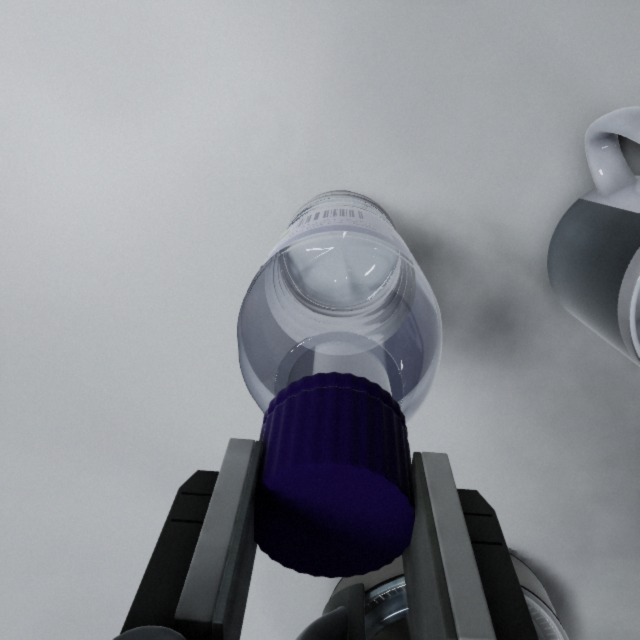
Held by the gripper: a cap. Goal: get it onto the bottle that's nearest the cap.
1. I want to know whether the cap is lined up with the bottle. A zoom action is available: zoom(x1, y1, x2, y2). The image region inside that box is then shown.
zoom(170, 230, 530, 590)
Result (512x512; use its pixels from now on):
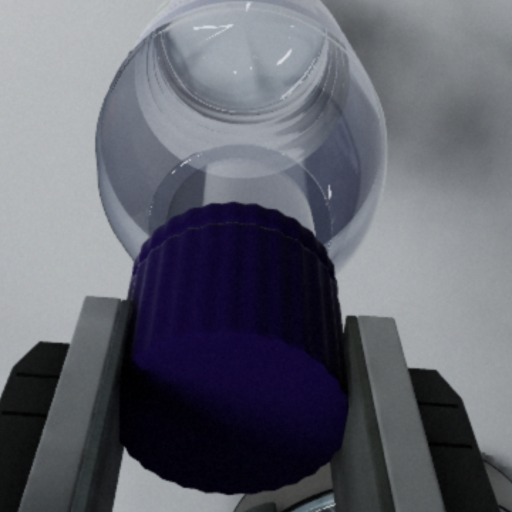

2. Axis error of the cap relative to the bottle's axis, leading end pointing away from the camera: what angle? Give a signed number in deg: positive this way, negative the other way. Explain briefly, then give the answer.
If it were straight, the cap would be seen about 29° from end-on
It's seen about 41° from end-on
Its rear end leans 41 - 29 = 12° farther from the camera, so its leading end points closer to the camera
Answer: -12

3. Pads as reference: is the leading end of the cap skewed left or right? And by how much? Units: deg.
0°
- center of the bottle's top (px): [239, 232]
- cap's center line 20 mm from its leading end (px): [230, 389]
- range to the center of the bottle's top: 13.5 cm
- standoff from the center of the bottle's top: 17.1 mm
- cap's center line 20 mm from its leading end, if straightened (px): [231, 361]
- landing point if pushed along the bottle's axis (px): [235, 231]
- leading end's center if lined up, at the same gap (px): [238, 282]
